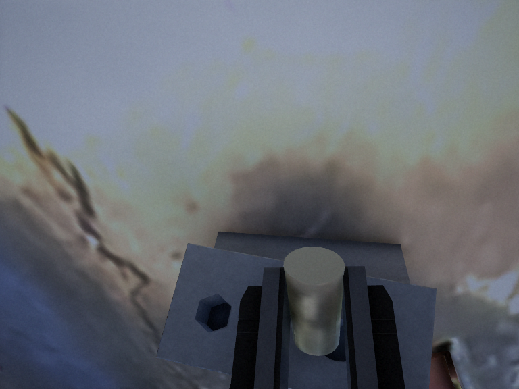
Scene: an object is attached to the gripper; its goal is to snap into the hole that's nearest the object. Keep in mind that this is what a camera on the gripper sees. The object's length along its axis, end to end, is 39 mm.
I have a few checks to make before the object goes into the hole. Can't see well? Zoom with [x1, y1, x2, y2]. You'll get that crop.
[240, 209, 420, 389]
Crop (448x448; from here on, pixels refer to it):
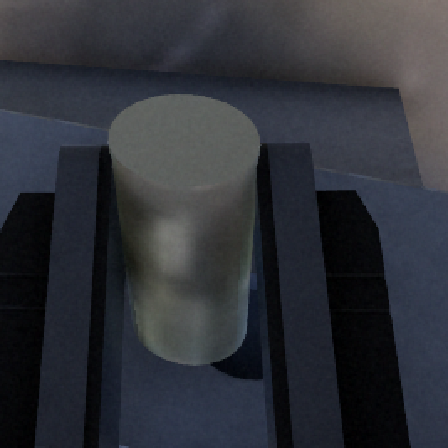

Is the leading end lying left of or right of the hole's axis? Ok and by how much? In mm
Left, 10 mm

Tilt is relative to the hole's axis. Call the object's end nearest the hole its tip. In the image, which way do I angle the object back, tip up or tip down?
Tip up

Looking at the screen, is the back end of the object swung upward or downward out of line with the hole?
upward

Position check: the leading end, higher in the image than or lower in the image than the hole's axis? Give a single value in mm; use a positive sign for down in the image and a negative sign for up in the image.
2

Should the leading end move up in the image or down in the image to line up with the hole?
Up
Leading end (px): (188, 323)
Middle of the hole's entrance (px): (248, 325)
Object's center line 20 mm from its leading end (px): (187, 236)
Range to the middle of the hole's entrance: 20.3 cm
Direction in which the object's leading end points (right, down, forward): [0.09, 0.77, 0.63]
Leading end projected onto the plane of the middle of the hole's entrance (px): (190, 340)
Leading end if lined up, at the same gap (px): (259, 305)
